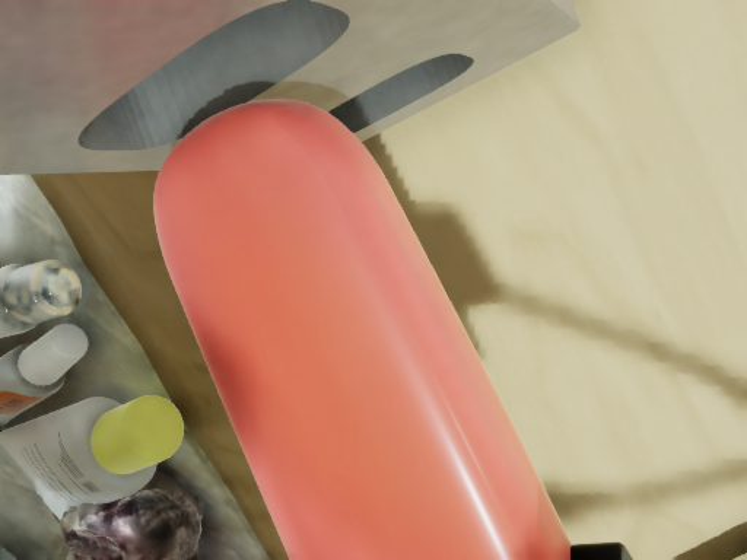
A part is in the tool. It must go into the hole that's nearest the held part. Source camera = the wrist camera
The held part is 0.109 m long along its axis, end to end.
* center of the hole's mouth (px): (208, 87)
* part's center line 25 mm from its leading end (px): (299, 285)
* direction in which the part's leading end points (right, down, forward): [-0.41, -0.91, -0.09]
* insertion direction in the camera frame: [-0.35, -0.94, 0.01]
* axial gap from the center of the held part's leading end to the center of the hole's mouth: 3 mm
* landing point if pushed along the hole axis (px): (213, 96)
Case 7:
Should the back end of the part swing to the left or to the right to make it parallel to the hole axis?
left
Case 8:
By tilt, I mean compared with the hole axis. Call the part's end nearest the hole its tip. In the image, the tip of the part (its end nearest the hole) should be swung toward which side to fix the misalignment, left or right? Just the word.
right
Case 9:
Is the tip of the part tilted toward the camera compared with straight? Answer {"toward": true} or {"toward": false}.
{"toward": true}
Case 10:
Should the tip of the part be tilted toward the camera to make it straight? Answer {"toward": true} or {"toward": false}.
{"toward": false}
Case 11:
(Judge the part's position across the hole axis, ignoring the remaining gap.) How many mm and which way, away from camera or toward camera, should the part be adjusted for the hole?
4 mm toward the camera.
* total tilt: 7°
